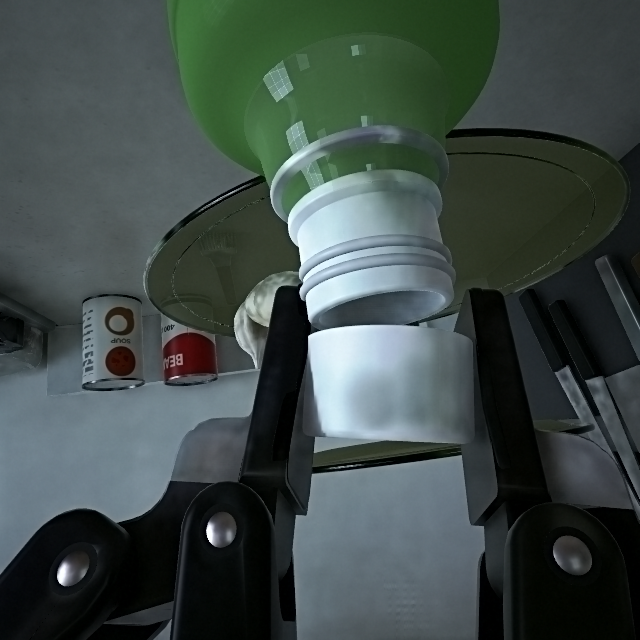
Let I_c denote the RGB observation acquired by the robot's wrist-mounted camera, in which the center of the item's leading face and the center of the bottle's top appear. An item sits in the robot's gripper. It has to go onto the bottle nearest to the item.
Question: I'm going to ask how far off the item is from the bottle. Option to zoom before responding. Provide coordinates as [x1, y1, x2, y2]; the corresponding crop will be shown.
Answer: [210, 230, 490, 510]
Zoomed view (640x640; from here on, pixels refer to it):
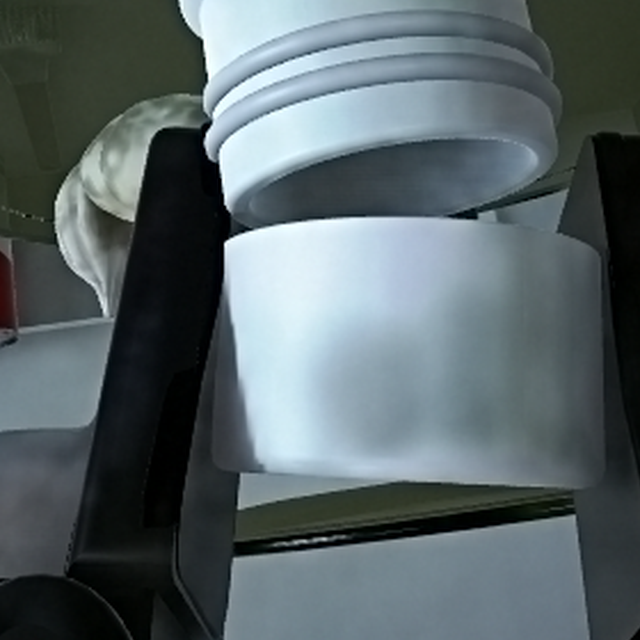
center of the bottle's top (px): [390, 191]
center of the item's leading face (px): [403, 260]
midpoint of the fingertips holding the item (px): [400, 197]
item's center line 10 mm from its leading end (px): [402, 386]
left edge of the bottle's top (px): [228, 222]
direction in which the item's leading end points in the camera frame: [0.05, -0.97, 0.25]
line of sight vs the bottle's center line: 75°
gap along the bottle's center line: 4.6 mm
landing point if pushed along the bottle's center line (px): [393, 205]
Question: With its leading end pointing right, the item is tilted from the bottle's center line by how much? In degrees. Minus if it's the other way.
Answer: 11
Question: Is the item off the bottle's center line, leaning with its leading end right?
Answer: yes
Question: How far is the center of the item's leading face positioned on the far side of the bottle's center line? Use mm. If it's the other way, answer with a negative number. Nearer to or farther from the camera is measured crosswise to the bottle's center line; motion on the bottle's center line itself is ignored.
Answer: 4.3
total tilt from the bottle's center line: 11°
